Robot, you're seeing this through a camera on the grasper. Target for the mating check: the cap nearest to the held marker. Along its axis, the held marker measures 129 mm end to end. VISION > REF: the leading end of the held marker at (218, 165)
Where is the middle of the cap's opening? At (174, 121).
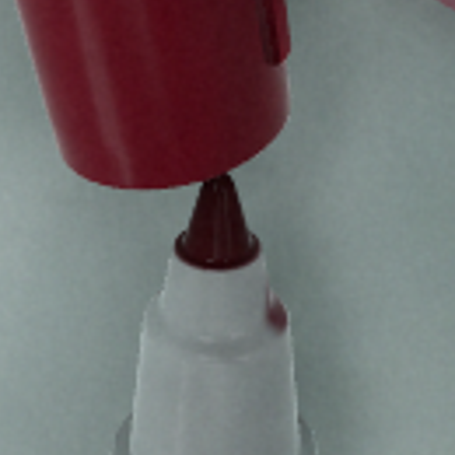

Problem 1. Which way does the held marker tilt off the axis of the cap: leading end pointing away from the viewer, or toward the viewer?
away
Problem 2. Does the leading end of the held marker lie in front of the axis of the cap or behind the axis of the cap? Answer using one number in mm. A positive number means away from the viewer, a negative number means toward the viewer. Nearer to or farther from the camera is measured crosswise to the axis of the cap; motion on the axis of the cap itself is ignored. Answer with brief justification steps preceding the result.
Leading end at (218, 165), cap at (174, 121)
Gap along the axis ≈ 1.9 mm
Pushed straight in, it lands at (213, 140)
Its miss has a component of 27.2 px toward the viewer
Scale that way ≈ 8.24 px/mm
Offset = 27.2 / 8.24 = 3.3 mm
Answer: -3.3
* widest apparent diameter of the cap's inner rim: 209 px
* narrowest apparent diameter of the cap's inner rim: 109 px
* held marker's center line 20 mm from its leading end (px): (215, 399)
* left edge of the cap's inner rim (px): (71, 144)
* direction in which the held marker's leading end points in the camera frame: [0.01, -0.75, -0.66]
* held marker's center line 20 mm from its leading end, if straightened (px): (261, 384)
